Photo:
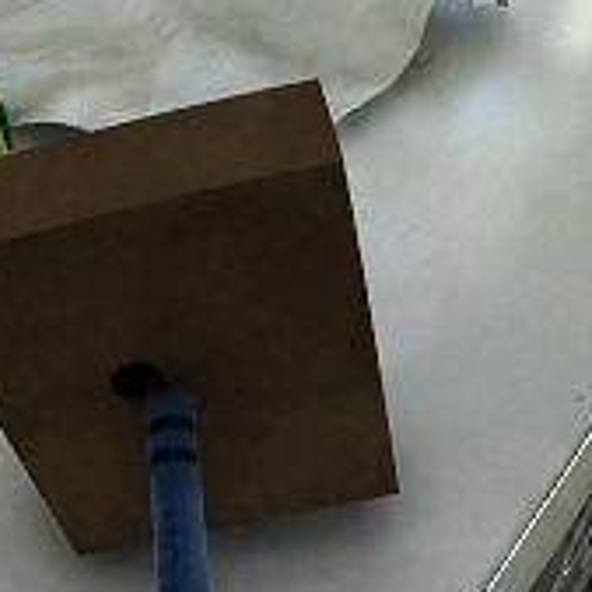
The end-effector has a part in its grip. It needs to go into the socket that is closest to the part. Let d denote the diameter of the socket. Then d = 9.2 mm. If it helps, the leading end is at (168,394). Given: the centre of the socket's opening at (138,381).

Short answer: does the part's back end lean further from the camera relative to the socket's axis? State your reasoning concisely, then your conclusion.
Leading end at (168,394)
30 mm back along its center line: (181,562)
If it were straight, that would be at (178,542)
The difference has a component of 23.9 px further from the camera
At about 3.75 px/mm, that's 23.9 / 3.75 = 6.4 mm
Its back end leans asin(6.4 / 30) = 12° that way, so its leading end points nearer to the camera
=> yes

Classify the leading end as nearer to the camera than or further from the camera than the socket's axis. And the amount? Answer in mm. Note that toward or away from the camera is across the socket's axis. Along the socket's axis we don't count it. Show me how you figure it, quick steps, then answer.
Leading end at (168,394), socket at (138,381)
Gap along the axis ≈ 2.4 mm
Pushed straight in, it lands at (168,384)
Its miss has a component of 4.4 px further from the camera
Scale that way ≈ 4.12 px/mm
Offset = 4.4 / 4.12 = 1.1 mm
=> 1.1 mm further

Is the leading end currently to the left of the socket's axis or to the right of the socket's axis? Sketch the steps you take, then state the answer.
Leading end at (168,394), socket at (138,381)
Gap along the axis ≈ 2.4 mm
Pushed straight in, it lands at (168,384)
Its miss has a component of 29.8 px to the right
Scale that way ≈ 5.98 px/mm
Offset = 29.8 / 5.98 = 5.0 mm
=> right

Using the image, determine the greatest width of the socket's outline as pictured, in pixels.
55

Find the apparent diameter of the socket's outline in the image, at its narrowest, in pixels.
38

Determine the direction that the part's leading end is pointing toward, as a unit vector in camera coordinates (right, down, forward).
[-0.08, -0.92, 0.38]

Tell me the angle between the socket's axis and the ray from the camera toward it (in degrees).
46

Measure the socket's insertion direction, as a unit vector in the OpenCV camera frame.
[-0.07, -0.82, 0.57]

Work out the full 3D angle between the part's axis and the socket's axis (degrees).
12
